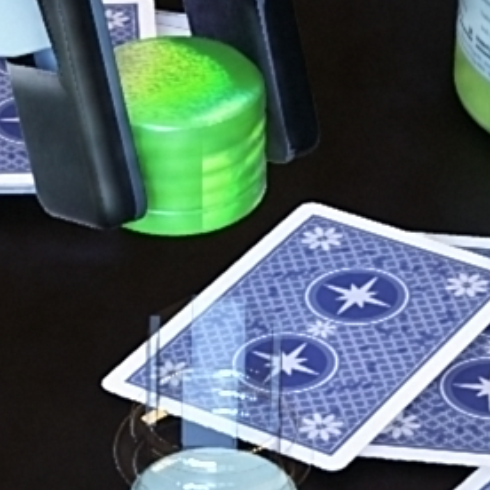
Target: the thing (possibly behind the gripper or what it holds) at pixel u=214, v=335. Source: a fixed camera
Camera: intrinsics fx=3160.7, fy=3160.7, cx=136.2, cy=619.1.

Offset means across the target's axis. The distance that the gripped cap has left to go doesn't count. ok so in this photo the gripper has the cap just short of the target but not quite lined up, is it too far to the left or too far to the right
too far to the left

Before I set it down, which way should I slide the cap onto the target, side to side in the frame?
Right

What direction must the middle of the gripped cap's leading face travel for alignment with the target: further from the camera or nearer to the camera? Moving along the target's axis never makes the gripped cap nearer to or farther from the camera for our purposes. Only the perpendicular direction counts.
Nearer

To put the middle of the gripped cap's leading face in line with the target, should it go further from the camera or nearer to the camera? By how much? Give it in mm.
Nearer, 10 mm

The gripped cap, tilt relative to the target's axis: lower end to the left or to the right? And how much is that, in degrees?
0°

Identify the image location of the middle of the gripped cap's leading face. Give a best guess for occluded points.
(174, 186)

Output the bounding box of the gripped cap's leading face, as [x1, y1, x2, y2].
[84, 138, 265, 236]

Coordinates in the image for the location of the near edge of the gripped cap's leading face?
(174, 236)

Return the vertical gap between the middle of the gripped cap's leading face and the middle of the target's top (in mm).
19 mm

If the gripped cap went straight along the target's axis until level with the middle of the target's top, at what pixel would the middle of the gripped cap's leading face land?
(175, 296)

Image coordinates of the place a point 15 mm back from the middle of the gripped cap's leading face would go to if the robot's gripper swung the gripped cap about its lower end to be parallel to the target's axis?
(174, 94)
